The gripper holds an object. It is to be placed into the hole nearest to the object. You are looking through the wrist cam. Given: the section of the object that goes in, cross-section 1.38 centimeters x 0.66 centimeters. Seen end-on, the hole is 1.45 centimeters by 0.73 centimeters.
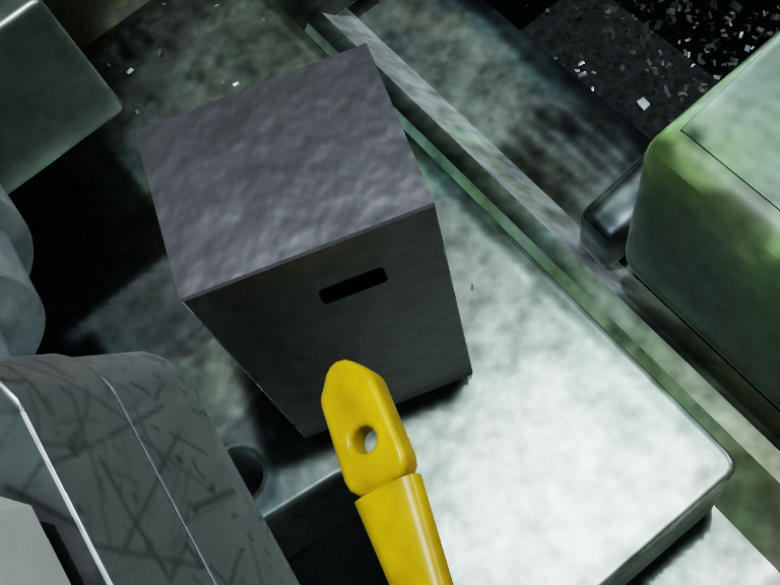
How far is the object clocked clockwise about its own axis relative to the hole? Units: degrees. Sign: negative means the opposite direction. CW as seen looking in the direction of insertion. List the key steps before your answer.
Across its leading end, its midline runs from (330, 370) to (354, 356)
Matched to the hole, that would run from (328, 369) to (356, 358)
So it's rolled about 19° counterclockwise
Final answer: -19
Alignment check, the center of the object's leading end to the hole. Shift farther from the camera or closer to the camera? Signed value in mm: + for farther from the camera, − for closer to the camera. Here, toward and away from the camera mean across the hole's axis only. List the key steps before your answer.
Leading end at (342, 363), hole at (353, 285)
Gap along the axis ≈ 15.0 mm
Pushed straight in, it lands at (321, 300)
Its miss has a component of 3.2 px farther from the camera
Scale that way ≈ 2.15 px/mm
Offset = 3.2 / 2.15 = 1.5 mm
Final answer: -1.5
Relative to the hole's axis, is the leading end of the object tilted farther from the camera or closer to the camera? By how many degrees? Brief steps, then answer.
If it were straight, the object would be seen about 68° from end-on
It's seen about 68° from end-on
Its tail end leans 68 - 68 = 0°
Final answer: 0°
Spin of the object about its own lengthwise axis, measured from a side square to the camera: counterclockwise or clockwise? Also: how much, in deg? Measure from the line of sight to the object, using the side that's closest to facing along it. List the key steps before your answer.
Across its leading end, its midline runs from (330, 370) to (354, 356)
Square to the camera, that would run from (328, 368) to (356, 358)
So it's rolled about 24° counterclockwise
Final answer: Counterclockwise, 24°
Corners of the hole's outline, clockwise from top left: (316, 291), (383, 265), (388, 280), (324, 305)
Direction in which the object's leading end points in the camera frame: [-0.34, -0.84, 0.42]
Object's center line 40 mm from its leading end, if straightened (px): (408, 555)
